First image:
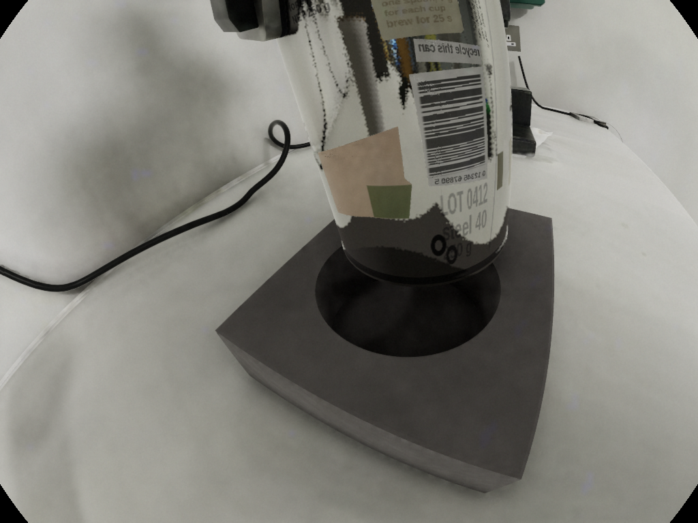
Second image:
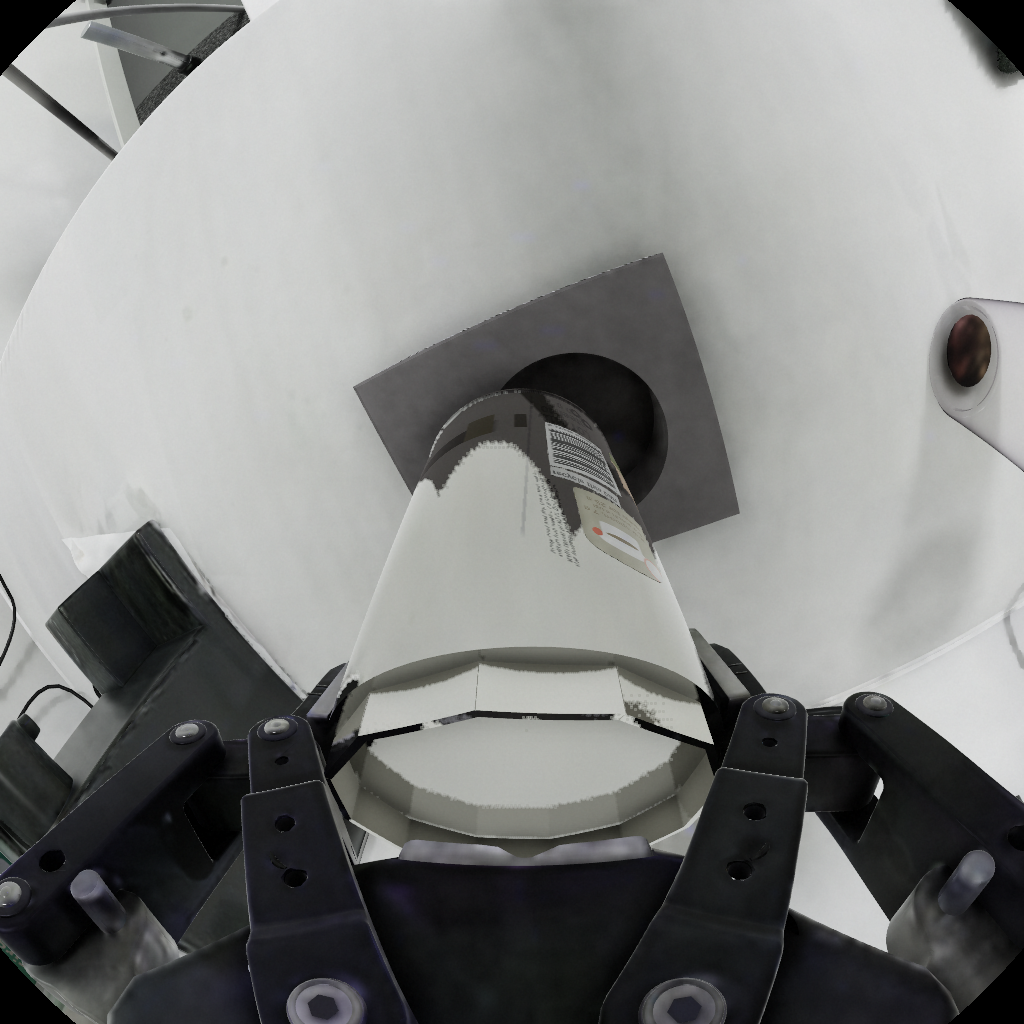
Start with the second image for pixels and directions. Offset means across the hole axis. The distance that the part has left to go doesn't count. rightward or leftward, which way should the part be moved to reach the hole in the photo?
rightward

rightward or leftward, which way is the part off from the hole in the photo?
leftward

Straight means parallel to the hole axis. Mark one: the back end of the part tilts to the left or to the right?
right

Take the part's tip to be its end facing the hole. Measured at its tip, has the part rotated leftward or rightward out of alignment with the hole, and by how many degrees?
Leftward, 6°

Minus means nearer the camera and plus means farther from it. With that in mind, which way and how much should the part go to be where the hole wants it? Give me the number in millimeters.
-13.2 mm

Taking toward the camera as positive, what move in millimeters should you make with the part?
13.2 mm
